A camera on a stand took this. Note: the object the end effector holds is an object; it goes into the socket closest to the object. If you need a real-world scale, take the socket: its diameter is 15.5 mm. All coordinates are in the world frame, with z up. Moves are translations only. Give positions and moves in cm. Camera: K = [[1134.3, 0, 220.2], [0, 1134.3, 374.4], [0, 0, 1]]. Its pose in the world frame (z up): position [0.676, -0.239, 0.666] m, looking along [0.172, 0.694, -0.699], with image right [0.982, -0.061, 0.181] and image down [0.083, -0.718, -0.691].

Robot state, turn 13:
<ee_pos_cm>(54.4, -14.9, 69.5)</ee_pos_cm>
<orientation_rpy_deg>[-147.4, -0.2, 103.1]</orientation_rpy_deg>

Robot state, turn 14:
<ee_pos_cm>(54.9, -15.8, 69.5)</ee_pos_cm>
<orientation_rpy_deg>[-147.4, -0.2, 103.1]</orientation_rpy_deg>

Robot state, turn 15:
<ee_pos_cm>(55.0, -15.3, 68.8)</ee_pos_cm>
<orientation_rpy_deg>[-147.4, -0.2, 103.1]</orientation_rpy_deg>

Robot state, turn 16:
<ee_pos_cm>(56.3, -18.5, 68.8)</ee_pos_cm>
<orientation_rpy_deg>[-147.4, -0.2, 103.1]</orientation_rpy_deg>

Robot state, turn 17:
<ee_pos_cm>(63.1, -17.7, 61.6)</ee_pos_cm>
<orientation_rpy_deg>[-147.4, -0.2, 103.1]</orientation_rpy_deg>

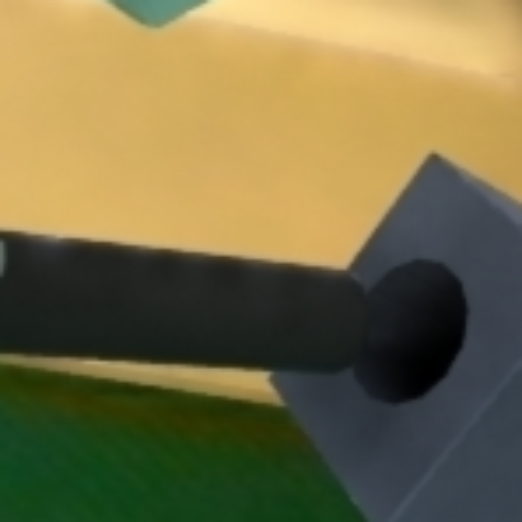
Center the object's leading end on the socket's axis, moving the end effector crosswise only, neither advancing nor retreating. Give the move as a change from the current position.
(0.1, 0.0, 0.1)

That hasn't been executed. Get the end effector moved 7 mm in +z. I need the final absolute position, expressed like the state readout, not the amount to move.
(63.1, -17.7, 62.3)
